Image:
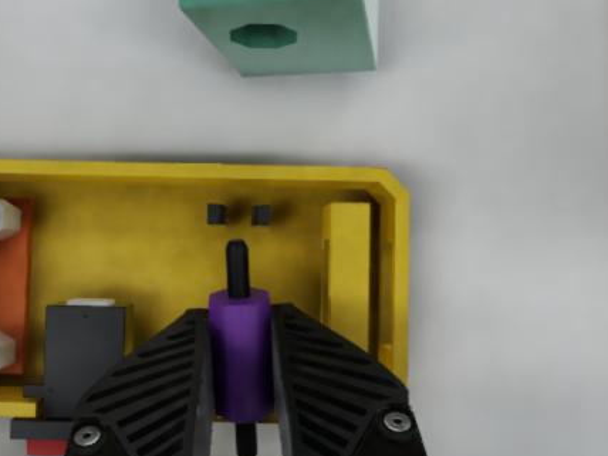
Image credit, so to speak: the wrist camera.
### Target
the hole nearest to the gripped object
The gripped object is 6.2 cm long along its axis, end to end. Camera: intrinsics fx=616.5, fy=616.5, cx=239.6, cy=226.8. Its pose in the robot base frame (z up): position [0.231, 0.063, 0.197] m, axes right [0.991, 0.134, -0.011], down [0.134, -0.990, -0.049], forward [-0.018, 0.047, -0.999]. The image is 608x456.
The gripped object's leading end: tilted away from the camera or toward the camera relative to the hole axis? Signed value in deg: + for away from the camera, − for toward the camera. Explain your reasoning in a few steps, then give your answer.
If it were straight, the gripped object would be seen about 88° from end-on
It's seen about 102° from end-on
Its back end leans 102 - 88 = 14° away from the camera, so its leading end points toward the camera
So: -14

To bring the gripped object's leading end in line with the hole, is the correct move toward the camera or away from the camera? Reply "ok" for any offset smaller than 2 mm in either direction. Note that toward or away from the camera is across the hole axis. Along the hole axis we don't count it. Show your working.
Leading end at (236, 240), hole at (263, 36)
Gap along the axis ≈ 53.7 mm
Pushed straight in, it lands at (242, 35)
Its miss has a component of 0.6 px toward the camera
Scale that way ≈ 1.36 px/mm
Offset = 0.6 / 1.36 = 0.4 mm
So: ok

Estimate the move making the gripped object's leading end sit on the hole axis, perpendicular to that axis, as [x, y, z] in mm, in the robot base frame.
[5.4, 0.6, -0.5]

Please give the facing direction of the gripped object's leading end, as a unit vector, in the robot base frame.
[-0.18, 0.96, 0.24]

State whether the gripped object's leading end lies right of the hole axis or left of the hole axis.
left

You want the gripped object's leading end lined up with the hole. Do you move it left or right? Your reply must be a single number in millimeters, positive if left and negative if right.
-5.4

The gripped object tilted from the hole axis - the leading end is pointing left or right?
left

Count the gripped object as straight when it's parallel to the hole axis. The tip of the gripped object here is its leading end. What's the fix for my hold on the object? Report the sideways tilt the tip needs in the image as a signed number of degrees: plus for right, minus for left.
4°
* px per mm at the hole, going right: 3.8
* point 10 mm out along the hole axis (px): (262, 74)
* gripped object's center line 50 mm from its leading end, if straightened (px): (229, 436)
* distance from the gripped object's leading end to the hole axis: 5.4 mm
